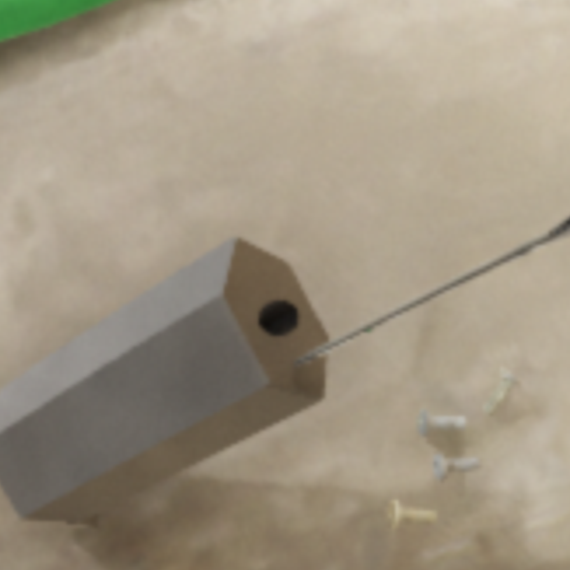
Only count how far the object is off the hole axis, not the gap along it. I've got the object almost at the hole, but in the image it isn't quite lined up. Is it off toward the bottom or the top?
bottom
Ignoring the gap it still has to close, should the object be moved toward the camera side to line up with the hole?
No
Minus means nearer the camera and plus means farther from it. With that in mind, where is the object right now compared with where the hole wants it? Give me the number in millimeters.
-2.1 mm
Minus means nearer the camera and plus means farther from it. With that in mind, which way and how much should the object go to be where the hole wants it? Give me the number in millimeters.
+2.1 mm
